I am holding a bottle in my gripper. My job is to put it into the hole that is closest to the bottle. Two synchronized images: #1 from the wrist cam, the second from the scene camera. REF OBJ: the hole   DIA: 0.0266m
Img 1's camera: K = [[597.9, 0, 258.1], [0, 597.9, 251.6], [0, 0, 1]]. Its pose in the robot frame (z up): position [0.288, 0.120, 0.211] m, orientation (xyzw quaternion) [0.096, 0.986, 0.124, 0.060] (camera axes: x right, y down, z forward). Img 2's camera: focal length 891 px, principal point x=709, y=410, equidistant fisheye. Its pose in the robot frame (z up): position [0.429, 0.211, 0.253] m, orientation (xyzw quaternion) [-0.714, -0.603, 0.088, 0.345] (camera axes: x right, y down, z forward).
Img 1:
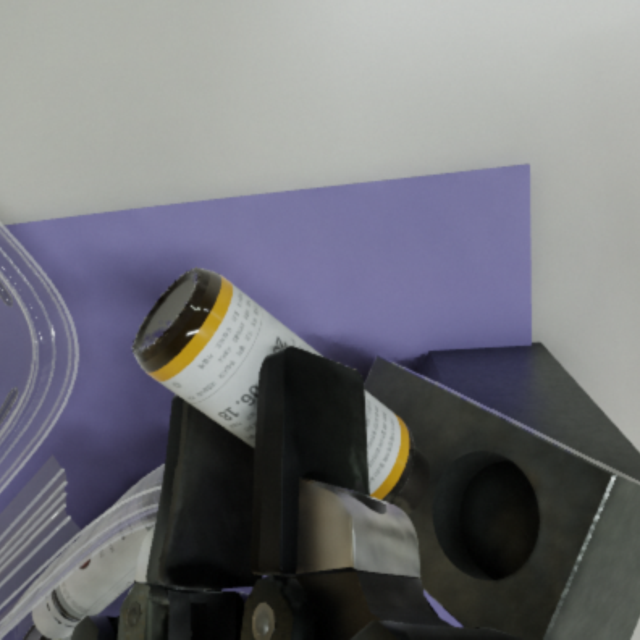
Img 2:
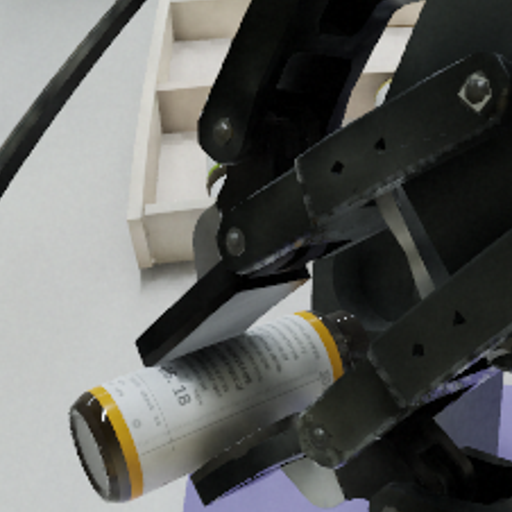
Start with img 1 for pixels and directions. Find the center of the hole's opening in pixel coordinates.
x=481, y=512
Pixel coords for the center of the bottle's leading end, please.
x=398, y=482
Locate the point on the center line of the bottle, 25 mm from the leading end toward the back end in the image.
x=324, y=427
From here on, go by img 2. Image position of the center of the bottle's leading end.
x=350, y=346
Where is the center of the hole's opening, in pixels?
x=371, y=278
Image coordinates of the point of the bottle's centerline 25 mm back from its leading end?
x=264, y=380
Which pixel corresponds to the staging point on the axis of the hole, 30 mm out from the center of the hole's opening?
x=289, y=295
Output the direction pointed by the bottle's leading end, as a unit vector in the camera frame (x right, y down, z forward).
[0.53, -0.34, 0.78]
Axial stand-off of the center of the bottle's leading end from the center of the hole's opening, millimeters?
11.2 mm
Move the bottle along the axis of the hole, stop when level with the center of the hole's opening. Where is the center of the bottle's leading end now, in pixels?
x=378, y=338
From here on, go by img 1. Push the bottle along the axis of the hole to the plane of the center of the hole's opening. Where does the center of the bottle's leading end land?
x=428, y=491
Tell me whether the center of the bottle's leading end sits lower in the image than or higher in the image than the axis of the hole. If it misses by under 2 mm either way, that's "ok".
ok
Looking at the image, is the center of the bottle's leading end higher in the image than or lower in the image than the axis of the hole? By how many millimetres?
1.0 mm higher
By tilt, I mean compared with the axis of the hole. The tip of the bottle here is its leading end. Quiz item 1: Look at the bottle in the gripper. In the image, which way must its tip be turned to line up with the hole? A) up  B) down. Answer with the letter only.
A
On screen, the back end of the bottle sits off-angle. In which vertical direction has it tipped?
Up
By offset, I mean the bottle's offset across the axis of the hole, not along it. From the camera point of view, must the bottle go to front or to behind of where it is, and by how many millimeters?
To front, 15.0 mm
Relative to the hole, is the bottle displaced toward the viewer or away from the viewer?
Away from the viewer
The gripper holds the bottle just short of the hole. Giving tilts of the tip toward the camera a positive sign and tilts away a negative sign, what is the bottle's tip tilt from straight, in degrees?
+6.0°
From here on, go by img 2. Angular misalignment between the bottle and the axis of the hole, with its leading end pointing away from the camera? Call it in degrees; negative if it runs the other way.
-16.0
